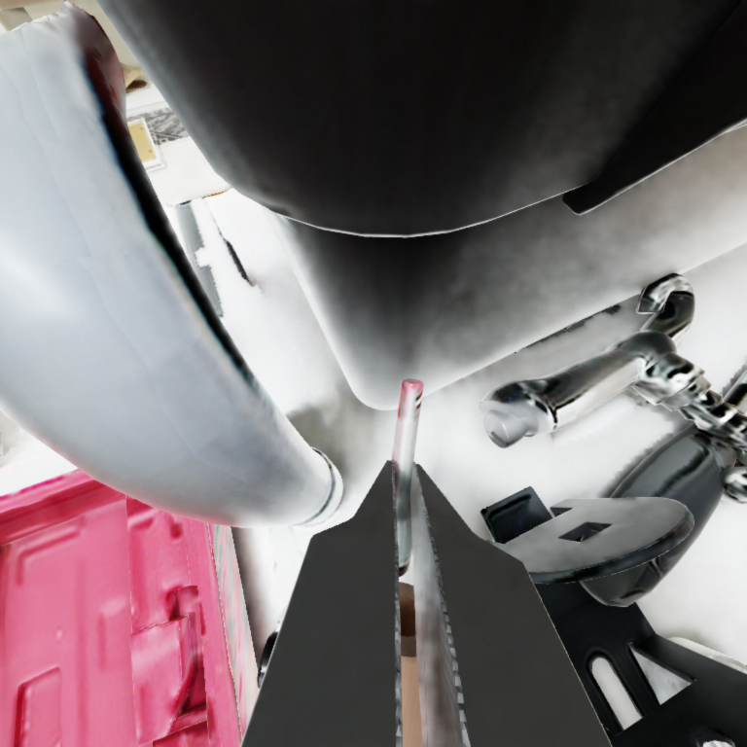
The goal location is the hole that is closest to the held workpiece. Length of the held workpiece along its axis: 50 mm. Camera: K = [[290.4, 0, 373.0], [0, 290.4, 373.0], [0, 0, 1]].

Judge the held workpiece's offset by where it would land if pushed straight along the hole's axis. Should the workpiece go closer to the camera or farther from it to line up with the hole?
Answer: Closer
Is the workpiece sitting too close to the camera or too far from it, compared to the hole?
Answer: Too far
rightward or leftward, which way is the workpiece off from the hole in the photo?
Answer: leftward
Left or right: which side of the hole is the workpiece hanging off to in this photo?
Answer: left
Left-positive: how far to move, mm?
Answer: -4 mm
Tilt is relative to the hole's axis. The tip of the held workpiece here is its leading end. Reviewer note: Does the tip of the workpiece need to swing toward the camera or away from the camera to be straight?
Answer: The tip needs to swing 4° toward the camera.
